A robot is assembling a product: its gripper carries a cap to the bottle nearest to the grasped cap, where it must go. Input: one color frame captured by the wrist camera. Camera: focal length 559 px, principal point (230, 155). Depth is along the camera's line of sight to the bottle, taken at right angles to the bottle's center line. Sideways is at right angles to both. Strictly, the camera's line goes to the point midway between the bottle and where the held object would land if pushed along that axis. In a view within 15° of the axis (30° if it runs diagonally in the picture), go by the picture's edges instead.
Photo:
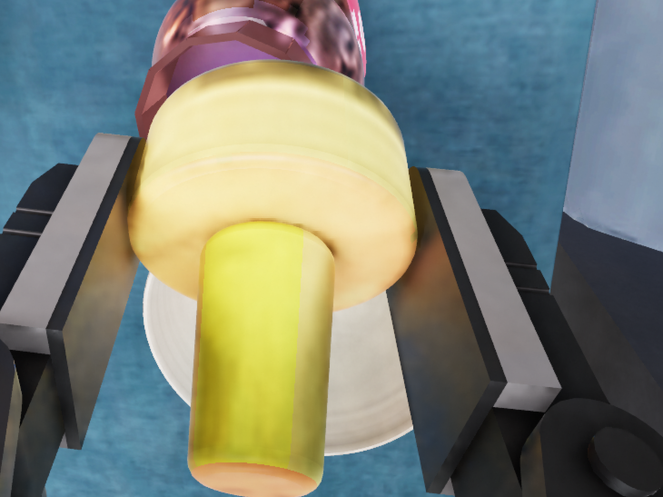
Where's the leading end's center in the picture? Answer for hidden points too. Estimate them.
(273, 154)
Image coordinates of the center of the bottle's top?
(226, 128)
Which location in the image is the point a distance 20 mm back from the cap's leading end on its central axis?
(267, 259)
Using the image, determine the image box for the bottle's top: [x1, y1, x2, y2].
[135, 32, 322, 214]
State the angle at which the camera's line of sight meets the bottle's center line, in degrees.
22
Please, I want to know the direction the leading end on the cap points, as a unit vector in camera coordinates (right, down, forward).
[0.10, -0.74, 0.67]
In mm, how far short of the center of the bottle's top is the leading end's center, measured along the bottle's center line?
10.2 mm
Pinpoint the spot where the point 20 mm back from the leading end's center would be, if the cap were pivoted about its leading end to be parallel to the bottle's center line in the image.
(255, 208)
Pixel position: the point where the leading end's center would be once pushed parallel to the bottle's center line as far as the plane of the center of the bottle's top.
(280, 134)
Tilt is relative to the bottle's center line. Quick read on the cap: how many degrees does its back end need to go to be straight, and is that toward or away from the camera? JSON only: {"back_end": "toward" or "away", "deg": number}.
{"back_end": "toward", "deg": 23}
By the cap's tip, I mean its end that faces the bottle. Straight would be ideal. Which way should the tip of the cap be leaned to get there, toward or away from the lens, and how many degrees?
Away from the lens, 23°
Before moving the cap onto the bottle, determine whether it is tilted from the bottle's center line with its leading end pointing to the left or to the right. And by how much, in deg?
14 deg left
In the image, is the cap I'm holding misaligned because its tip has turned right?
No
